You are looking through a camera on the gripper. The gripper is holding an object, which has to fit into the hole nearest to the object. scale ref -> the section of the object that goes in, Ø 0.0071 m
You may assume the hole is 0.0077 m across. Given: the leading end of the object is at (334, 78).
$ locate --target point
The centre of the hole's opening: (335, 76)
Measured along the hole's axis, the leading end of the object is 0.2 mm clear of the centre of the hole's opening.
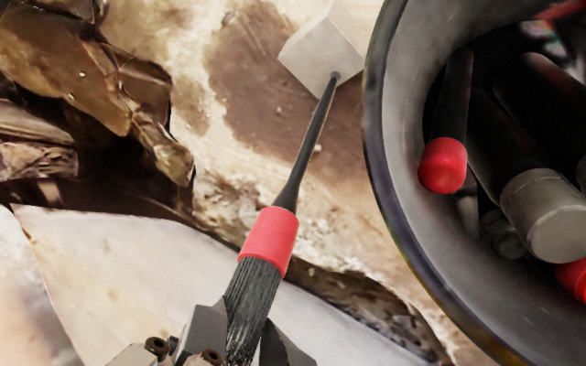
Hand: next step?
Tilt the object's tail end 2 degrees away from the viewer, pivoting on its leading end. Move the object 1.7 mm toward the viewer. Then guide it straight in.
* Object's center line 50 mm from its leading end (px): (316, 124)
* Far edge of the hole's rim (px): (333, 80)
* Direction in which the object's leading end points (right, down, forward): [0.28, -0.72, 0.63]
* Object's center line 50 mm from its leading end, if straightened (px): (315, 126)
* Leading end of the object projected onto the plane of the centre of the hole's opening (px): (334, 78)
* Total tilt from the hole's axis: 2 degrees
